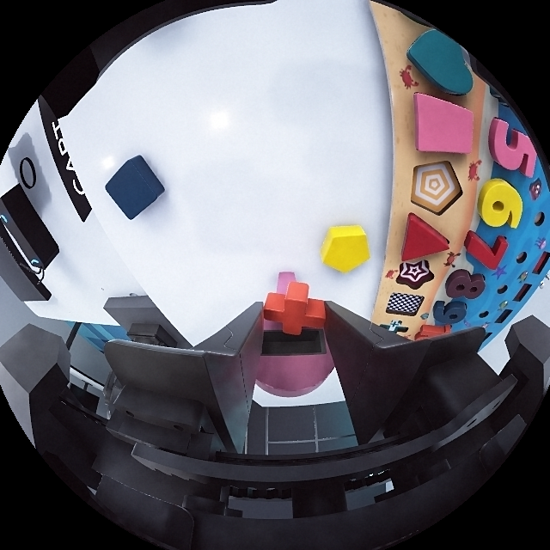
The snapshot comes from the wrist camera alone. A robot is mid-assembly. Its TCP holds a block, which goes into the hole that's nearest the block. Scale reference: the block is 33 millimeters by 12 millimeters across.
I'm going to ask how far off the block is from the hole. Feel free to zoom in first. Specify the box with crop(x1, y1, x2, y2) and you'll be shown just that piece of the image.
crop(220, 270, 340, 390)
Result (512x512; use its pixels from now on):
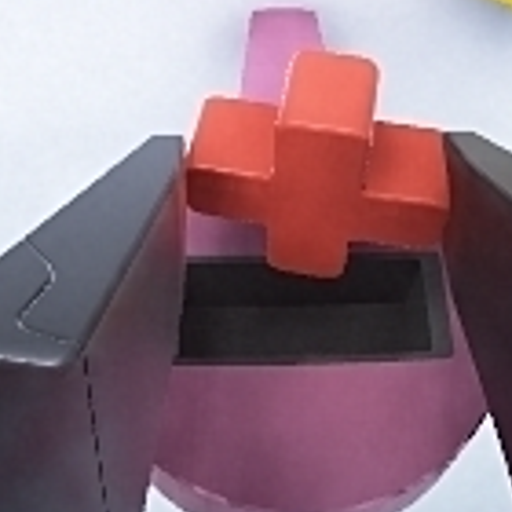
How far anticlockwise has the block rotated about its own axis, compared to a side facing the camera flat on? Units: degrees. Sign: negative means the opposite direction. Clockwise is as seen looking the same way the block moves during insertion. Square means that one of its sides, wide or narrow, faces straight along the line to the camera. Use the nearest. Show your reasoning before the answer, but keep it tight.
Across its leading end, its midline runs from (273,233) to (345,245)
Square to the camera, that would run from (273,234) to (345,244)
So it's rolled about 1° clockwise
Answer: -1
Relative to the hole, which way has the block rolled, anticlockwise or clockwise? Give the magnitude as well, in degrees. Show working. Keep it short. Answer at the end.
Across its leading end, its midline runs from (273,233) to (345,245)
Matched to the hole, that would run from (273,239) to (345,238)
So it's rolled about 12° clockwise
Answer: 12° clockwise
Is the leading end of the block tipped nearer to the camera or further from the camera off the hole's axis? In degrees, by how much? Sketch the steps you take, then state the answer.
If it were straight, the block would be seen about 31° from end-on
It's seen about 31° from end-on
Its tail end leans 31 - 31 = 0°
Answer: 0°
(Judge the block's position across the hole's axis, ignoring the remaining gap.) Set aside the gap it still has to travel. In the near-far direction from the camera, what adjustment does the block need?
Move it nearer the camera.
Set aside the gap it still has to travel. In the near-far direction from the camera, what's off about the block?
It's too far from the camera.
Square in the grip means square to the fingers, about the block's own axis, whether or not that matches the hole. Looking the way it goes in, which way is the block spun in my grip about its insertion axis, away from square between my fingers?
Clockwise
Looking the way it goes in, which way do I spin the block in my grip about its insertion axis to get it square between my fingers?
Counterclockwise
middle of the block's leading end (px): (309,239)
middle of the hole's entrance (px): (300,307)
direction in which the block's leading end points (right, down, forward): [-0.01, 0.71, 0.70]
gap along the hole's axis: 4.4 mm
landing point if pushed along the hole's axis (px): (307,255)
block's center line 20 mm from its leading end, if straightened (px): (320,156)
